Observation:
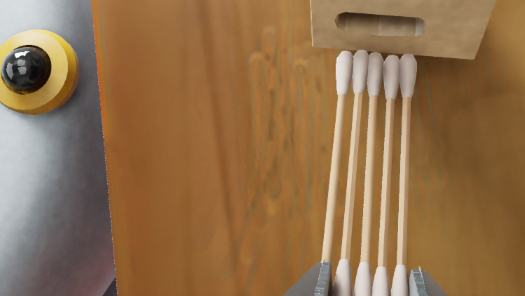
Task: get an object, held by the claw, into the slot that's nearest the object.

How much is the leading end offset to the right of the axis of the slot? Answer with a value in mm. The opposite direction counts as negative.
0

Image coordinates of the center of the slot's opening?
(380, 25)

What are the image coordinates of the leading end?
(378, 52)

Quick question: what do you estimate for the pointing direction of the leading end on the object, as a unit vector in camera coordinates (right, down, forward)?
[0.08, -0.86, 0.50]

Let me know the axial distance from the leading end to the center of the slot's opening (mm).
7 mm

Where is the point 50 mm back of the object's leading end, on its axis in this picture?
(366, 237)

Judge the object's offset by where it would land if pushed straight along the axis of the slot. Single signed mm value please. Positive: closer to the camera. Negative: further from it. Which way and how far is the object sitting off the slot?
-2

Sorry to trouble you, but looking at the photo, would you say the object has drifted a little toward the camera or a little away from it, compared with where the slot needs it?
away
